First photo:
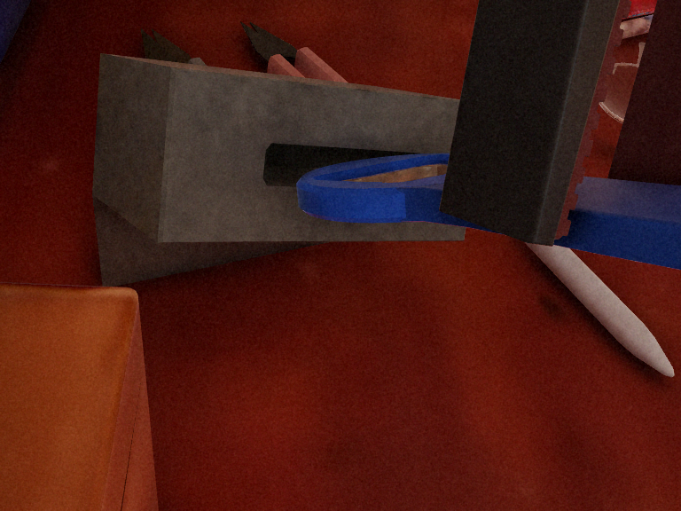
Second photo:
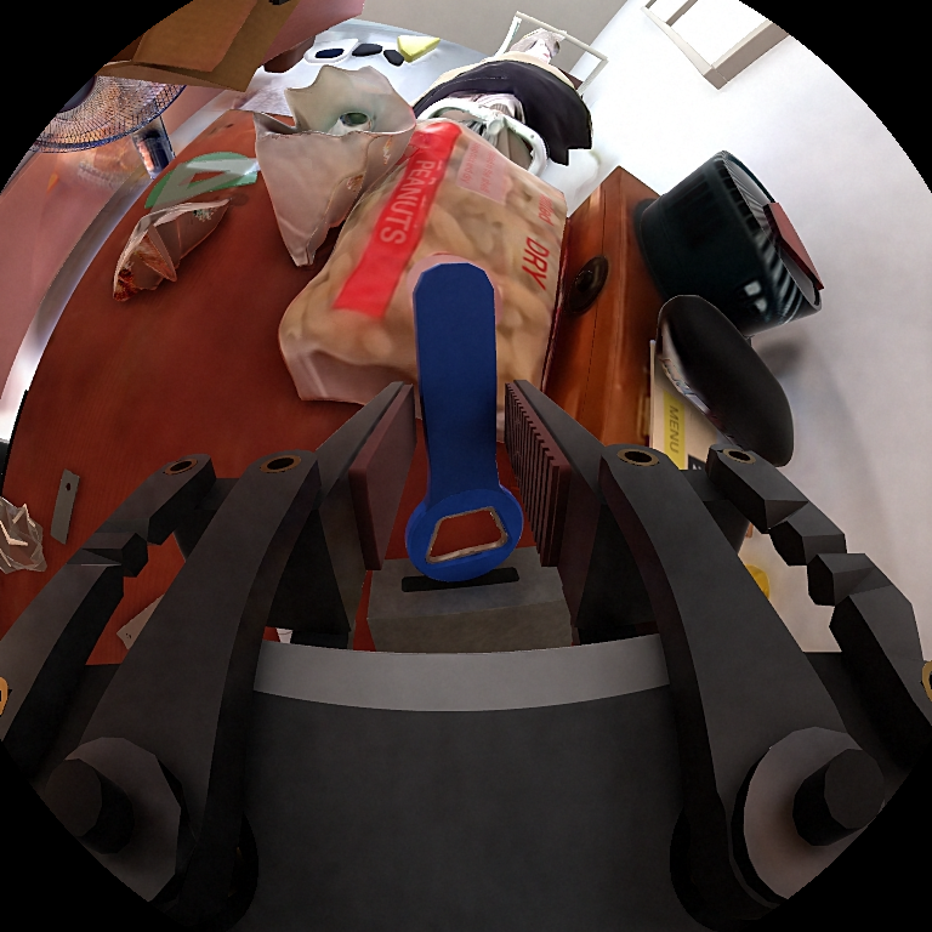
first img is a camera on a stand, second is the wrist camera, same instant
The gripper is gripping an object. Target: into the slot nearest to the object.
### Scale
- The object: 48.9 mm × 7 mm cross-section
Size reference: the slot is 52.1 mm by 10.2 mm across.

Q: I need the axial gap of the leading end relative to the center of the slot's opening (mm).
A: 0.8 mm
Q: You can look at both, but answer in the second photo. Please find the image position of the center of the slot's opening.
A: [460, 580]
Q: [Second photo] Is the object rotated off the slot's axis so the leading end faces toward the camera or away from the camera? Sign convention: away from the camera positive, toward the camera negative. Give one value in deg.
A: 6
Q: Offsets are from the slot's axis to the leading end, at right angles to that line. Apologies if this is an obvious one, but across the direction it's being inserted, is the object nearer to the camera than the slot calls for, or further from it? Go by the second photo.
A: further
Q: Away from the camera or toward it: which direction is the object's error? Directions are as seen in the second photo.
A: Away from the camera.
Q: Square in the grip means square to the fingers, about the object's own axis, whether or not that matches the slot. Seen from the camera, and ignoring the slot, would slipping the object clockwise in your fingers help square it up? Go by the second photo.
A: Yes
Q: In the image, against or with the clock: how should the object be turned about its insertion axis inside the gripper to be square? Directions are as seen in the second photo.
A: with the clock
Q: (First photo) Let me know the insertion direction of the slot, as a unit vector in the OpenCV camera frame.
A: [-0.52, -0.26, 0.82]
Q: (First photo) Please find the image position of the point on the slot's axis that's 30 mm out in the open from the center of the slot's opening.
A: [429, 192]
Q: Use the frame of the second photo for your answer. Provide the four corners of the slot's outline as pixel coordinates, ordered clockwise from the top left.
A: [401, 577], [515, 566], [520, 581], [401, 592]
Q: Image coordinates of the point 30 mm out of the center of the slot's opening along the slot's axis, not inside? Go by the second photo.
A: [457, 523]
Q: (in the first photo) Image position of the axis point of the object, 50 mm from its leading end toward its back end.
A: [485, 195]
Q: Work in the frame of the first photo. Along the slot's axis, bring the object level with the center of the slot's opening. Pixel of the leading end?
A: [343, 174]
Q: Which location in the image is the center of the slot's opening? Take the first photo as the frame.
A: [356, 169]
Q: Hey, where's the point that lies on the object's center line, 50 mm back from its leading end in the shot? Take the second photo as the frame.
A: [463, 480]
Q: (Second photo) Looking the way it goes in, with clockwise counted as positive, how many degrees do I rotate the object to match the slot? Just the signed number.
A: +11
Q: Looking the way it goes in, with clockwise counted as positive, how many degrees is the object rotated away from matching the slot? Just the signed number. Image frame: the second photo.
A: -11
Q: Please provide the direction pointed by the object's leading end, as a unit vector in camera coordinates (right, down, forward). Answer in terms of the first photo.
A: [-0.55, -0.16, 0.82]
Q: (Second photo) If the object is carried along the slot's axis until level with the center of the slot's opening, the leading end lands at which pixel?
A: [468, 576]
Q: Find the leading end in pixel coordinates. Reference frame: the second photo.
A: [468, 575]
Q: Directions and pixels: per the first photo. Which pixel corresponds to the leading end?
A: [345, 175]
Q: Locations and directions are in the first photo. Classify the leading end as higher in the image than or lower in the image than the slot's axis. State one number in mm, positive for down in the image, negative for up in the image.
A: 2.4
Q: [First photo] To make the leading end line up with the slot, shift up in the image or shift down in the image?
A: Up
